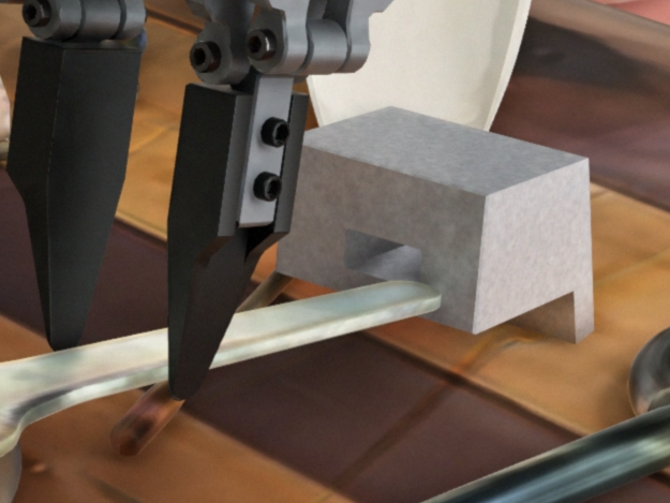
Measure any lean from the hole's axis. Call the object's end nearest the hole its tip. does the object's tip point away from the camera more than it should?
no

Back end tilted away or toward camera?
away

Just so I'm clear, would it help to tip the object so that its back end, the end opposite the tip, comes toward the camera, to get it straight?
Yes

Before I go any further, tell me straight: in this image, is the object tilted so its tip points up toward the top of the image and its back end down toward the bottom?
No

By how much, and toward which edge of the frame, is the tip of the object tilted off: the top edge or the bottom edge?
5.6° toward the bottom edge

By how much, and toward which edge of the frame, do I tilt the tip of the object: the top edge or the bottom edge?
5.6° toward the top edge

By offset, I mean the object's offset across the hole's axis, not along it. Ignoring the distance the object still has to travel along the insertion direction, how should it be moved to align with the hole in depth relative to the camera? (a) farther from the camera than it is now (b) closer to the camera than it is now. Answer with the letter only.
a

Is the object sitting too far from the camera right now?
No

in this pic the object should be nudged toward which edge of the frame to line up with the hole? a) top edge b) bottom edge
a

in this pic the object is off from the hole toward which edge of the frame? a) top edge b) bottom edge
b
